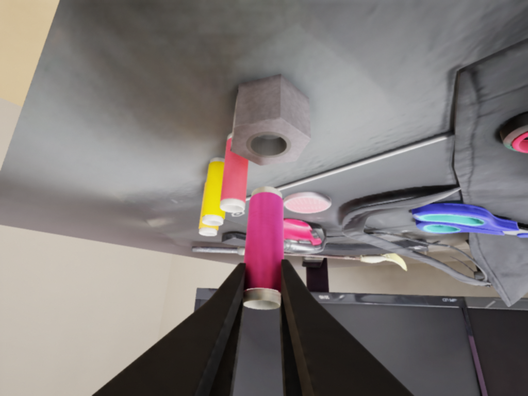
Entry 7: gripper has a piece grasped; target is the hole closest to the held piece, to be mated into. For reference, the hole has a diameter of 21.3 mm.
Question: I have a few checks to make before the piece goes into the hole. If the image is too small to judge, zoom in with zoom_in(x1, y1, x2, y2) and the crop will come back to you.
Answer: zoom_in(140, 100, 390, 350)
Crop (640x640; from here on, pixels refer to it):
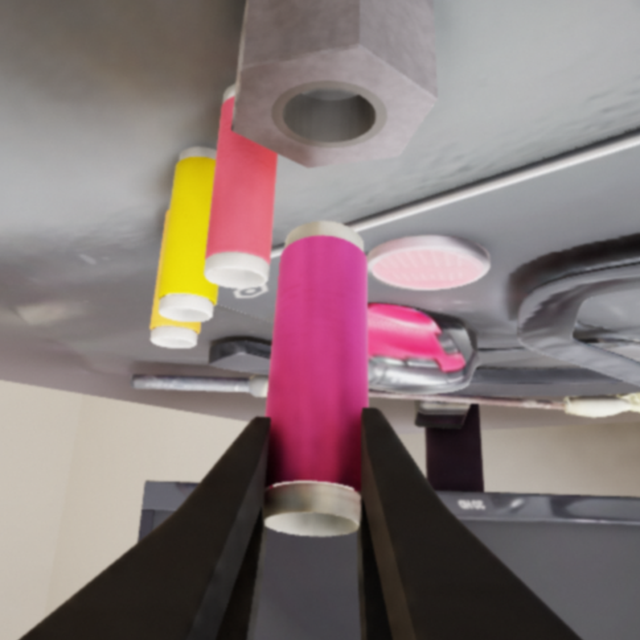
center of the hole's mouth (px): [329, 117]
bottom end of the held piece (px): [324, 244]
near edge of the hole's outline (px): [330, 87]
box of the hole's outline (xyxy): [282, 88, 375, 142]
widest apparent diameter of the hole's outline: 93 px
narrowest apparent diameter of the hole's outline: 54 px
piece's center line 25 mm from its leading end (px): [319, 347]
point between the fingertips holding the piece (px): [315, 439]
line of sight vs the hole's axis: 55°
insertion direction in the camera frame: [0.04, -0.92, 0.38]
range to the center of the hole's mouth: 14.7 cm
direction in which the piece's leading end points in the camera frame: [0.04, -0.80, 0.60]
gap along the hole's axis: 30 mm
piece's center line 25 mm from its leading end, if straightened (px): [320, 358]
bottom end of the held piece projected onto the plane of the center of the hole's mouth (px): [328, 127]
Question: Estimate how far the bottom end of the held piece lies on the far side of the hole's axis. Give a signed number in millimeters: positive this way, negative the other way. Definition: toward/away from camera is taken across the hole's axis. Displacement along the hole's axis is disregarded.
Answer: 4
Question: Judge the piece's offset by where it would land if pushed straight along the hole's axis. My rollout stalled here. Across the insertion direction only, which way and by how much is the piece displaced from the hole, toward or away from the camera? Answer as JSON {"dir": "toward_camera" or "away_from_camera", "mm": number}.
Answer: {"dir": "away_from_camera", "mm": 4}
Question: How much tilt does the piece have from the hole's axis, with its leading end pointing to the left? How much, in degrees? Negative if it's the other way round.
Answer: 0
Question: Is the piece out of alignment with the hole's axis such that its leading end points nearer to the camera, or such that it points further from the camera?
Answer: further
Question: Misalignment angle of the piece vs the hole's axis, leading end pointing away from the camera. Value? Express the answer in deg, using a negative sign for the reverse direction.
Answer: 14
